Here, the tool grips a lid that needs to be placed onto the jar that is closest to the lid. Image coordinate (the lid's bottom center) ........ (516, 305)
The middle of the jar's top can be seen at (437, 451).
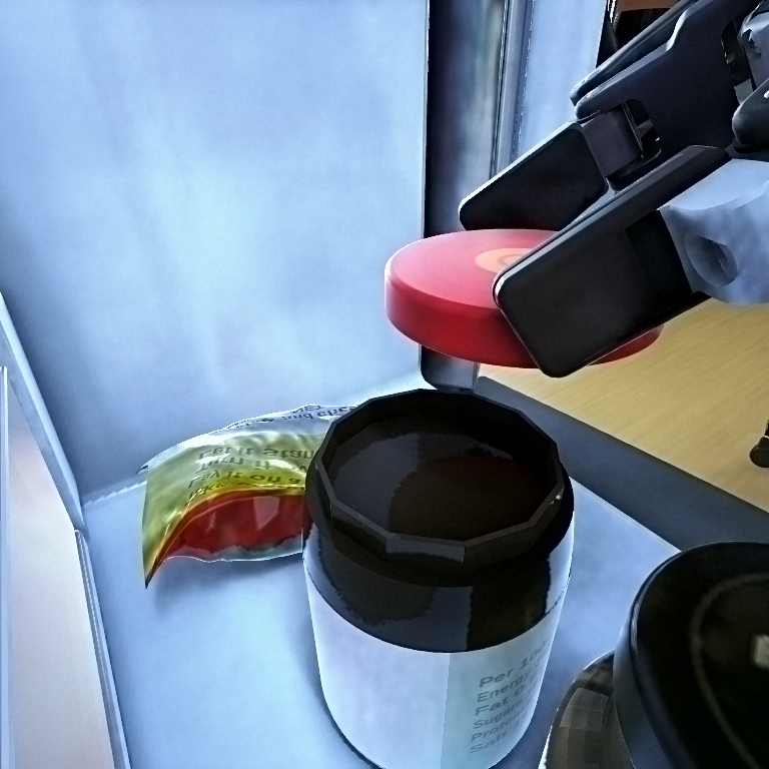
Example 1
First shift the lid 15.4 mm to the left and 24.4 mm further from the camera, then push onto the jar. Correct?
Not yet. That move goes the wrong way. Shift the lid 15.4 mm to the left and 24.4 mm nearer to the camera. Then push it straight on.
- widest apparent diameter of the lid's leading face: 278 px
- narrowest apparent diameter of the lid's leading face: 104 px
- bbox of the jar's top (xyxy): [316, 389, 562, 545]
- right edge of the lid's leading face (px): (658, 312)
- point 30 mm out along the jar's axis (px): (442, 335)
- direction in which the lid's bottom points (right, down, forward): [0.03, 0.85, 0.52]
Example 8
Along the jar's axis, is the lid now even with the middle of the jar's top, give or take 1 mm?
no
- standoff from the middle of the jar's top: 28.0 mm
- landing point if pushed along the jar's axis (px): (503, 402)
